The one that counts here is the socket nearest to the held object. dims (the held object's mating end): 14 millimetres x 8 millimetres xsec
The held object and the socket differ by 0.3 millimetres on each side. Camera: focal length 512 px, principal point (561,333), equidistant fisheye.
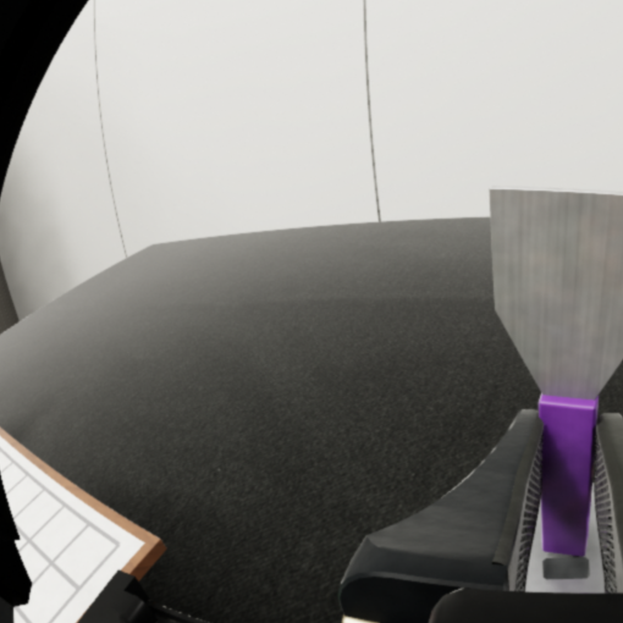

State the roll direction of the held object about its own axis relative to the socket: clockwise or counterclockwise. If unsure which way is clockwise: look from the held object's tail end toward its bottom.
clockwise
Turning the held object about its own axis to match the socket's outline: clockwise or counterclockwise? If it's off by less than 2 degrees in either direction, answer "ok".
counterclockwise
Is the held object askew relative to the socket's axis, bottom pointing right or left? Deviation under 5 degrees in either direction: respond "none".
none
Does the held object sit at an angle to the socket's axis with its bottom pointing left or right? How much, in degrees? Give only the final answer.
left, 1 degree
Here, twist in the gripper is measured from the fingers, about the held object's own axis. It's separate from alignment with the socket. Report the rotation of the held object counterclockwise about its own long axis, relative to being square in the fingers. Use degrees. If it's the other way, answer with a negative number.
-7
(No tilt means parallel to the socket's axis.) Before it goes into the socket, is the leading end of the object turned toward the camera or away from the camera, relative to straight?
away
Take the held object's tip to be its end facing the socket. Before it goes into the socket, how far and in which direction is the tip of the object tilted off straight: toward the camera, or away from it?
4° away from the camera
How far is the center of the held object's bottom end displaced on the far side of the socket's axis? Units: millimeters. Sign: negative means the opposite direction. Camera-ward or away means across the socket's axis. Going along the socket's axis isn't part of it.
8
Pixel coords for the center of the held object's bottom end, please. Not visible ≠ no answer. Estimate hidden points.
(565,545)
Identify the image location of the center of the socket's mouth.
(566,568)
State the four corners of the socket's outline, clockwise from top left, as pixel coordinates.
(542,558), (588,557), (590,578), (542,579)
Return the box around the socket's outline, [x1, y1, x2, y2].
[542, 557, 590, 579]
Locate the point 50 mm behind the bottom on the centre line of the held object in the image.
(568,432)
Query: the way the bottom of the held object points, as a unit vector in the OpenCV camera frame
[-0.01, 0.86, 0.51]
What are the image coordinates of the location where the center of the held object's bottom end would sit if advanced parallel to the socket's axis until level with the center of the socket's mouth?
(565,549)
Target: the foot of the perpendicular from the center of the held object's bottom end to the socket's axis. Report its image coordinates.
(566,564)
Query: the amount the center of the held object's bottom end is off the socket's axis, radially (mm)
8 mm
